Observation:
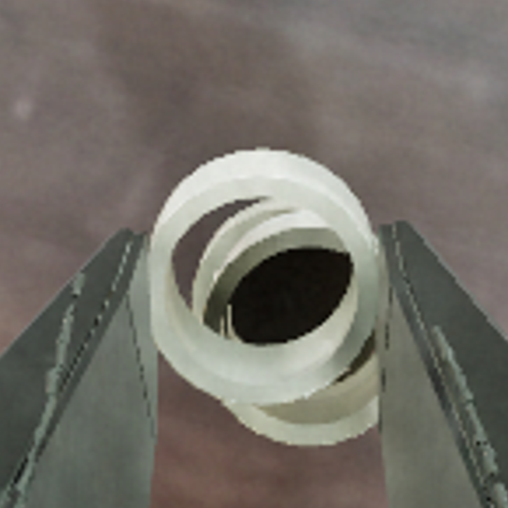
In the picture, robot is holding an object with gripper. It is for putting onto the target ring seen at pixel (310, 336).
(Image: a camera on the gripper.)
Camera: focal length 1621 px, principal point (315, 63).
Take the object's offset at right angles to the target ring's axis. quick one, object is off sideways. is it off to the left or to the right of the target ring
to the left
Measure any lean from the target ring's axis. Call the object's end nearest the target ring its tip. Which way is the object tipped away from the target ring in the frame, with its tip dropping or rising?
rising
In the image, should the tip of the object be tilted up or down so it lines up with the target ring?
down
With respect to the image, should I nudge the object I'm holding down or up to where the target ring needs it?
down
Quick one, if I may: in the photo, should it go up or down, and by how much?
Down, 7.7 mm
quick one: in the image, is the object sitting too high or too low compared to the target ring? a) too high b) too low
a
